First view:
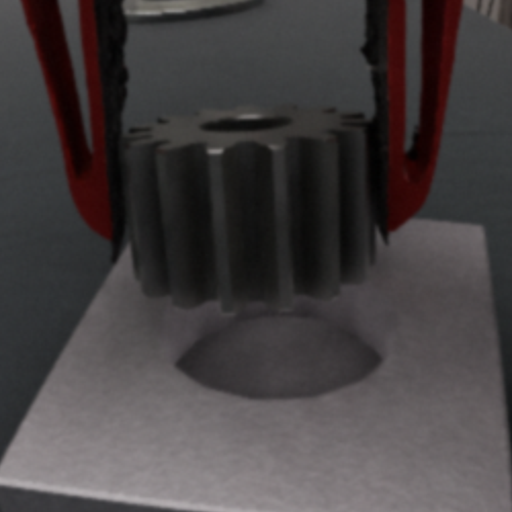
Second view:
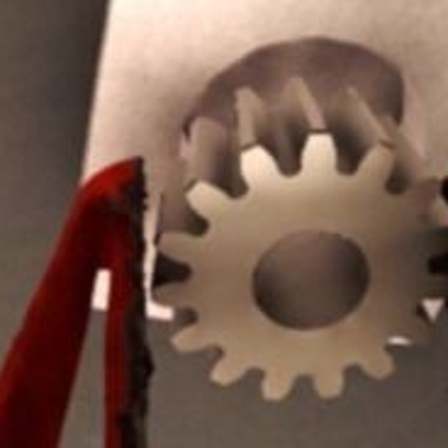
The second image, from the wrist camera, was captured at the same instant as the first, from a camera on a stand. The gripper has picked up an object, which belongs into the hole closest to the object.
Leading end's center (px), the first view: [255, 265]
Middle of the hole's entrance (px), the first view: [278, 319]
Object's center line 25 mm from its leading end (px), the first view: [246, 126]
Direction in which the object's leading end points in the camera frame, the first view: [0.03, 0.84, 0.54]
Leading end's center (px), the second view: [291, 201]
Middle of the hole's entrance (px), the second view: [305, 153]
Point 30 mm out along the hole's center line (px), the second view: [333, 262]
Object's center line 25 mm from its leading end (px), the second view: [310, 280]
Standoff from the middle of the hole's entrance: 13 mm
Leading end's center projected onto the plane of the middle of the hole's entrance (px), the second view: [283, 159]
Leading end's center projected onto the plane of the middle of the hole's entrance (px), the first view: [257, 324]
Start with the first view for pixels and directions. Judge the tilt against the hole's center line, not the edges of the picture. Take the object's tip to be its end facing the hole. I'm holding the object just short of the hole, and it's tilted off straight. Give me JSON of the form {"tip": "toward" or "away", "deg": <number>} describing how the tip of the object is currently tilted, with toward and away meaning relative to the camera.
{"tip": "toward", "deg": 11}
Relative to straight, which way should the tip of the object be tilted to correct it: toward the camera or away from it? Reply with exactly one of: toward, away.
away
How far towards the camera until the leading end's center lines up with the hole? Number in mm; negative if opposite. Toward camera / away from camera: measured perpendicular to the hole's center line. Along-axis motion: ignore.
-1
